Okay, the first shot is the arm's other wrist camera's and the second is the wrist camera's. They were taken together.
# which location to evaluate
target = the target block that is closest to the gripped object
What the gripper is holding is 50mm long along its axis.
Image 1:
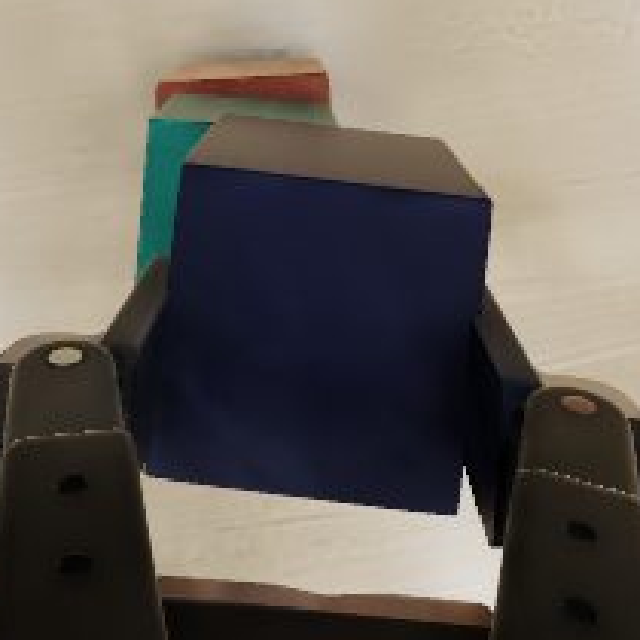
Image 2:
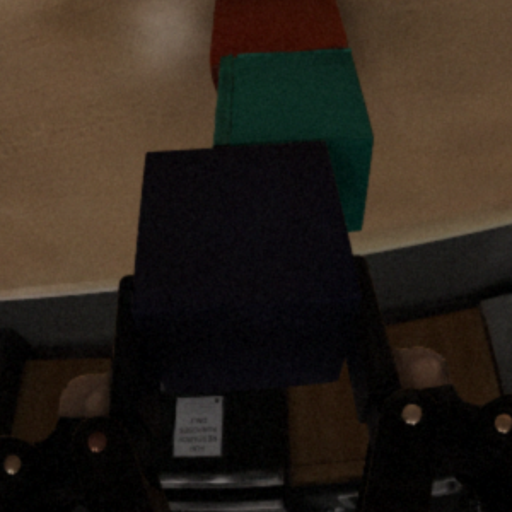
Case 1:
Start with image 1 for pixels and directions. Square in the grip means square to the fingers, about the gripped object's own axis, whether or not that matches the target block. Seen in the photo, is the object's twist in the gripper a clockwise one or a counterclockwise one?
It's a clockwise twist.
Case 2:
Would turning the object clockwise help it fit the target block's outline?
No.
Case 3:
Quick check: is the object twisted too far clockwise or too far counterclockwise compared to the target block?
clockwise
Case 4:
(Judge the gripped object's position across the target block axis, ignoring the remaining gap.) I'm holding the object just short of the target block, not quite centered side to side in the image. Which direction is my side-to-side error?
Rightward.
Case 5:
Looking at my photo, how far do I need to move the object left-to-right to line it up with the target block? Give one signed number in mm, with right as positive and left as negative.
-16.8 mm
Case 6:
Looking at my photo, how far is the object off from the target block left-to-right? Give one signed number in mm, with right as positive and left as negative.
+16.8 mm
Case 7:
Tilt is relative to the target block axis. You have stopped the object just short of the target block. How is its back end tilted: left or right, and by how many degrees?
Left, 3°
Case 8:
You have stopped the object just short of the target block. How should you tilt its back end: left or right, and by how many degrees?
Right, 3°
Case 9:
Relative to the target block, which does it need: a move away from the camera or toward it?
toward
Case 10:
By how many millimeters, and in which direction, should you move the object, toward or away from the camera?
2.6 mm toward the camera
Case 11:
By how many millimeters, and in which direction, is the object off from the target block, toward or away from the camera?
2.6 mm away from the camera
